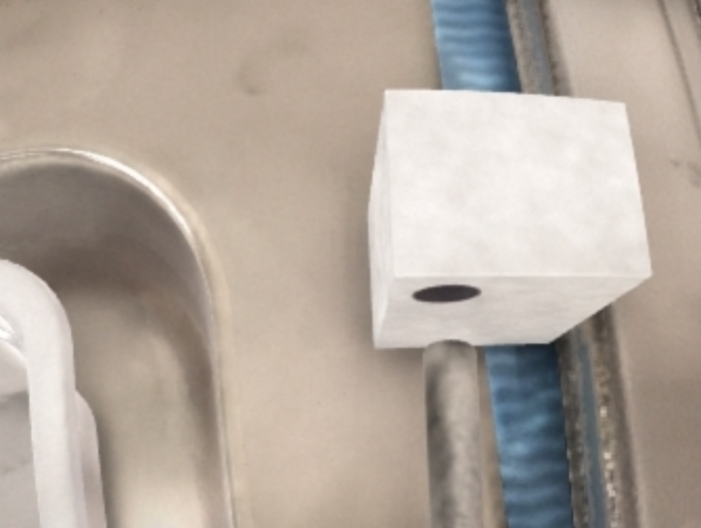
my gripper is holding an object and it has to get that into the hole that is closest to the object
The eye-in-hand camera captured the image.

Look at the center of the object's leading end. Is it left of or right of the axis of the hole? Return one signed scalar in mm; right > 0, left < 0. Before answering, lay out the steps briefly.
Leading end at (448, 344), hole at (446, 294)
Gap along the axis ≈ 7.6 mm
Pushed straight in, it lands at (446, 305)
Its miss has a component of 1.1 px left
Scale that way ≈ 5.38 px/mm
Offset = 1.1 / 5.38 = 0.2 mm
Answer: -0.2
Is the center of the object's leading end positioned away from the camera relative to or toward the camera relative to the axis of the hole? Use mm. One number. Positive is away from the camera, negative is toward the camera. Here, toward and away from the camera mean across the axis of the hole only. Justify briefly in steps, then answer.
Leading end at (448, 344), hole at (446, 294)
Gap along the axis ≈ 7.6 mm
Pushed straight in, it lands at (446, 305)
Its miss has a component of 11.2 px away from the camera
Scale that way ≈ 1.36 px/mm
Offset = 11.2 / 1.36 = 8.2 mm
Answer: +8.2
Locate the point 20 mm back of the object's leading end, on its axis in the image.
(455, 448)
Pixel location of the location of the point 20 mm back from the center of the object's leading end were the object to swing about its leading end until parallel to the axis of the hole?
(456, 449)
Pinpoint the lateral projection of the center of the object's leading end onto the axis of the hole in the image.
(449, 335)
